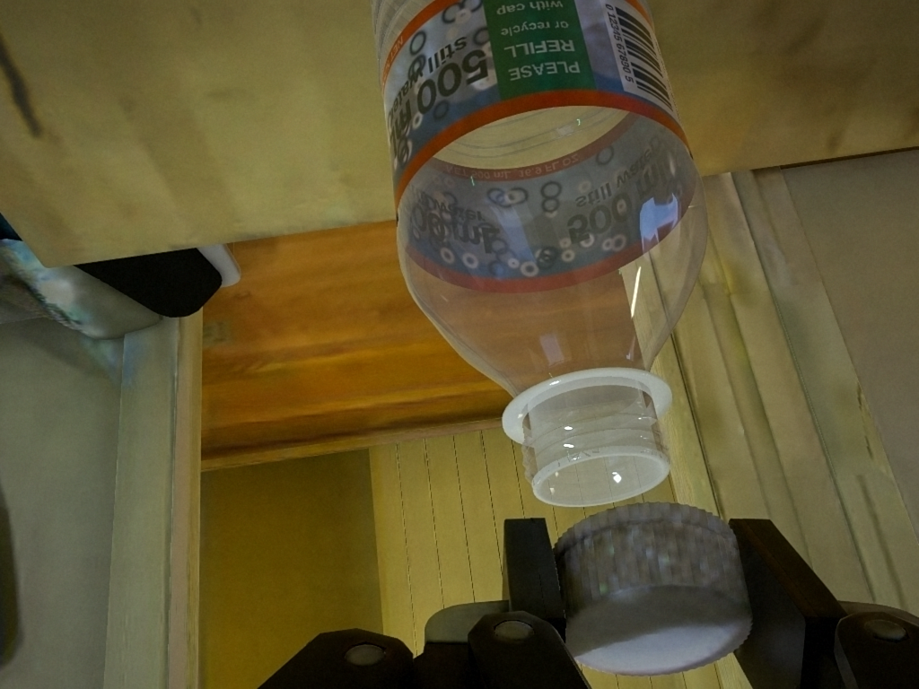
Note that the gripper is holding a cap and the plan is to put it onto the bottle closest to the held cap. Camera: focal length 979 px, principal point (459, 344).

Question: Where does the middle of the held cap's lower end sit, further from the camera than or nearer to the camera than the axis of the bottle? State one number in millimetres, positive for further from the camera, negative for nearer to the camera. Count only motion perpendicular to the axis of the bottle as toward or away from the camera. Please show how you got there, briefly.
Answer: Leading end at (642, 553), bottle at (601, 481)
Gap along the axis ≈ 16.7 mm
Pushed straight on, it lands at (622, 460)
Its miss has a component of 17.3 px nearer to the camera
Scale that way ≈ 2.07 px/mm
Offset = 17.3 / 2.07 = 8.4 mm
Final answer: -8.4
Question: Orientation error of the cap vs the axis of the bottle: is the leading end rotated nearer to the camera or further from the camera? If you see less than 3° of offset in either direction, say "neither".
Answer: further
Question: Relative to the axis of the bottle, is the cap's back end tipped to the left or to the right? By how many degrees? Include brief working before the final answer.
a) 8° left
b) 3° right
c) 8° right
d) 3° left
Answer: Leading end at (642, 553)
10 mm back along its center line: (651, 608)
If it were straight, that would be at (655, 613)
The difference has a component of 3.0 px to the left
At about 6.38 px/mm, that's 3.0 / 6.38 = 0.5 mm
Its back end leans asin(0.5 / 10) = 3° that way, so its leading end points to the right
Final answer: d
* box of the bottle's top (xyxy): [532, 452, 670, 507]
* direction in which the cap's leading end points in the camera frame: [-0.01, -0.72, 0.70]
